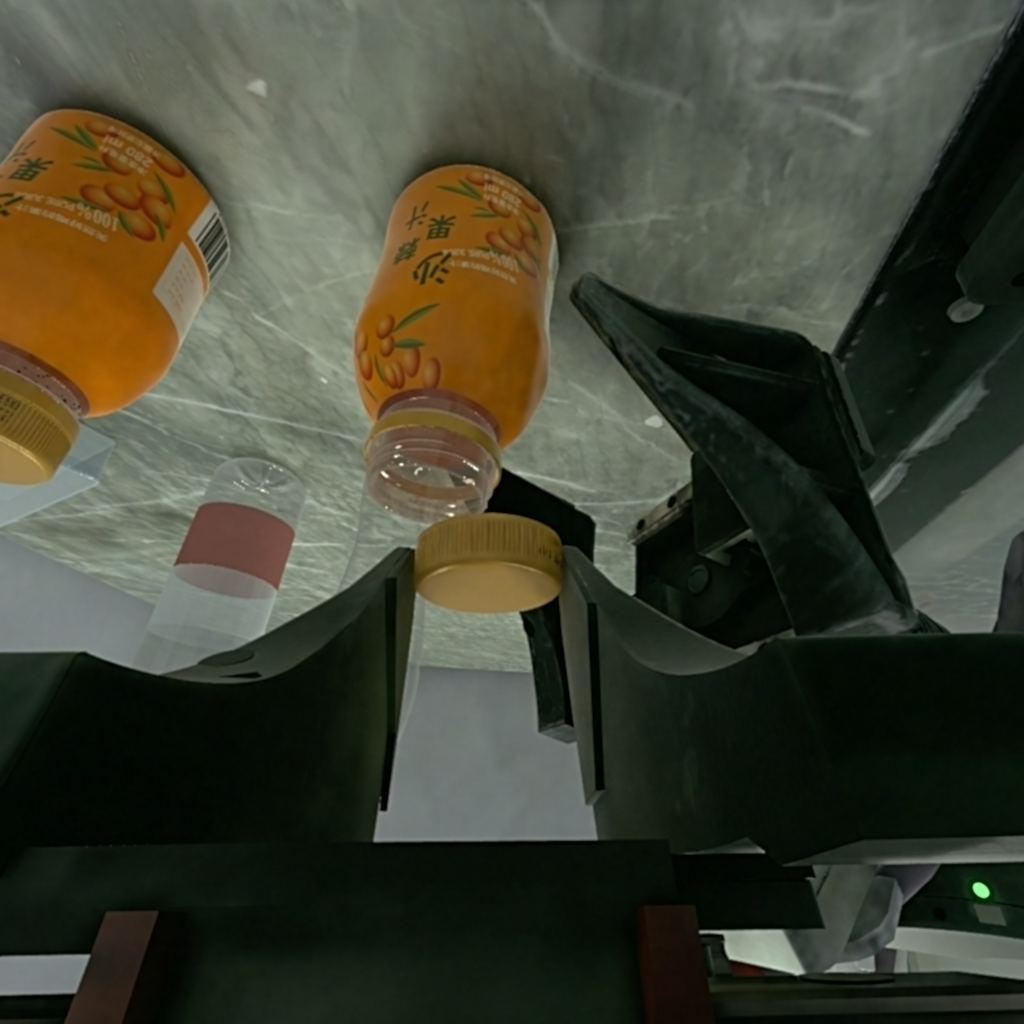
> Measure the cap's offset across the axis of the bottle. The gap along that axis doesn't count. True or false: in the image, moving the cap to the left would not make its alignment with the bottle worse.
True
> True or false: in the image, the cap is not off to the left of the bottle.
True
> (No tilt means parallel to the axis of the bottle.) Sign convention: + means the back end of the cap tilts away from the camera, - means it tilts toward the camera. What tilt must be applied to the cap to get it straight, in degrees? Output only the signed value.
+2
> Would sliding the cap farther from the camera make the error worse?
Yes
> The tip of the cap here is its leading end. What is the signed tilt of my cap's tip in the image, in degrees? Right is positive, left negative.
-5°
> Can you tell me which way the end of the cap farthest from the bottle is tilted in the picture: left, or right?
Right
